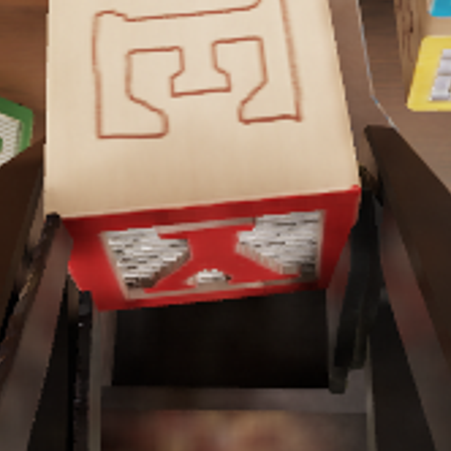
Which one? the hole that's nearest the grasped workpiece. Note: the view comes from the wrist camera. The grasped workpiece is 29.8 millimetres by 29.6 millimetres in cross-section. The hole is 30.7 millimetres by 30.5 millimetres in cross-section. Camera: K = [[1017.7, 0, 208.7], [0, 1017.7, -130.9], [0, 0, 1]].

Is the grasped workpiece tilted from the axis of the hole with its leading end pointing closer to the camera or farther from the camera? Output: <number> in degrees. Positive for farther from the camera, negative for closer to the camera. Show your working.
If it were straight, the grasped workpiece would be seen about 22° from end-on
It's seen about 22° from end-on
Its back end leans 22 - 22 = 0°
=> 0
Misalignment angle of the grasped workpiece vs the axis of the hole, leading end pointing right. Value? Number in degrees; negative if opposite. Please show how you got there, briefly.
Leading end at (208, 175)
20 mm back along its center line: (197, 102)
If it were straight, that would be at (198, 104)
The difference has a component of 1.1 px left
At about 9.29 px/mm, that's 1.1 / 9.29 = 0.1 mm
Its back end leans asin(0.1 / 20) = 0° that way
=> 0
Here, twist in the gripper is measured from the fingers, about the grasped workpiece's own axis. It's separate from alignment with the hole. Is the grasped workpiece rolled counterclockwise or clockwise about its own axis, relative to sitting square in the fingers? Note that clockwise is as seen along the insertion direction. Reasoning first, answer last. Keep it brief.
Across its leading end, its midline runs from (88, 187) to (327, 163)
Square in the fingers, that would run from (89, 175) to (328, 174)
So it's rolled about 6° counterclockwise
=> Counterclockwise
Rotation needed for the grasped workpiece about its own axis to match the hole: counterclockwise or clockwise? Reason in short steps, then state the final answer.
Across its leading end, its midline runs from (88, 187) to (327, 163)
Matched to the hole, that would run from (89, 175) to (328, 175)
So it's rolled about 6° counterclockwise
=> Clockwise
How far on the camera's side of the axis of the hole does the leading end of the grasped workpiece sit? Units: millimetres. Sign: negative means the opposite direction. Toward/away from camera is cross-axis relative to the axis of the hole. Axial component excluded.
-6.6
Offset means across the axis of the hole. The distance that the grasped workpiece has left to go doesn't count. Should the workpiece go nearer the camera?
Yes
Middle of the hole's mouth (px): (220, 254)
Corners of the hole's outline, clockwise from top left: (111, 139), (335, 140), (349, 389), (89, 385)
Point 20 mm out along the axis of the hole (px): (213, 197)
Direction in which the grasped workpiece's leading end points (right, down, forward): [0.06, 0.62, 0.78]
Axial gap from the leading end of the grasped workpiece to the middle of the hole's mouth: 10.0 mm
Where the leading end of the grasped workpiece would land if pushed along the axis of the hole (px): (212, 204)
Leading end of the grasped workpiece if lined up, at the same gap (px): (217, 227)
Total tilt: 1°
